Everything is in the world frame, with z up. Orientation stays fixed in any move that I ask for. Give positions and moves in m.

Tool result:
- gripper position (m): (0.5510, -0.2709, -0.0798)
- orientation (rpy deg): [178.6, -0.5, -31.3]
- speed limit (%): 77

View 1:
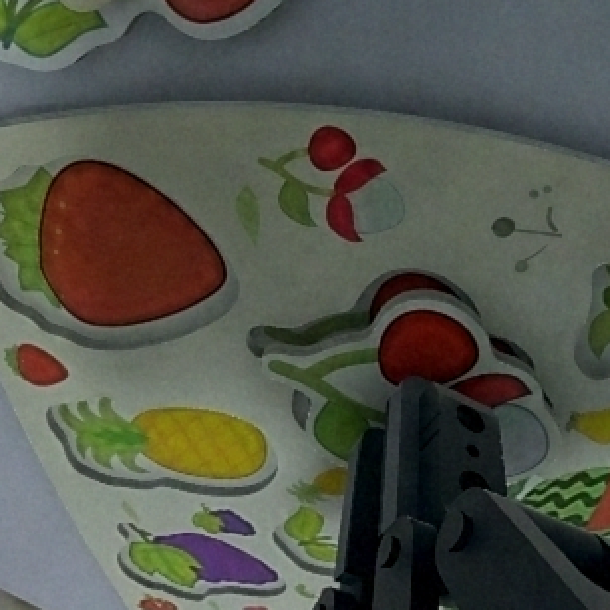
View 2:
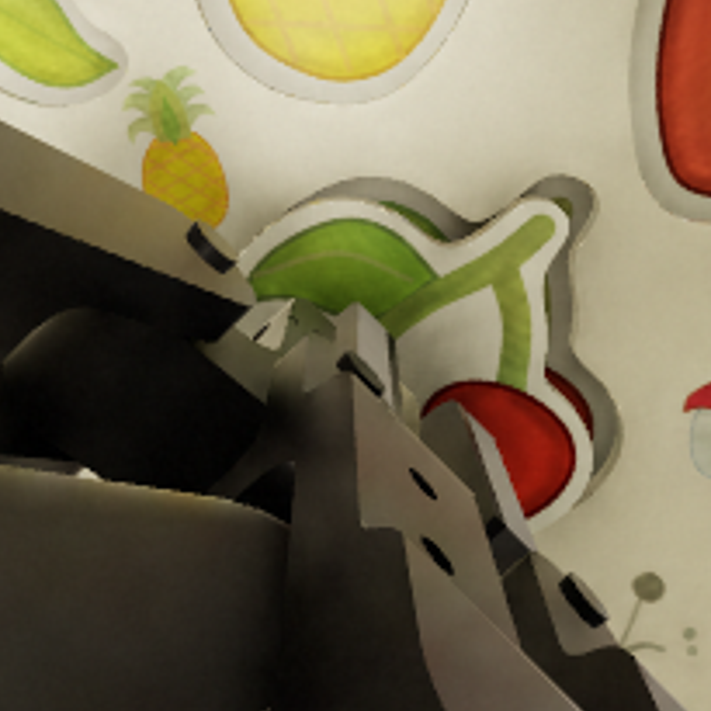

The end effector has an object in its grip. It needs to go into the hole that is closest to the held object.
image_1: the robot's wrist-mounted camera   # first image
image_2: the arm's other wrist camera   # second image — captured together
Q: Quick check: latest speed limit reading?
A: 77%
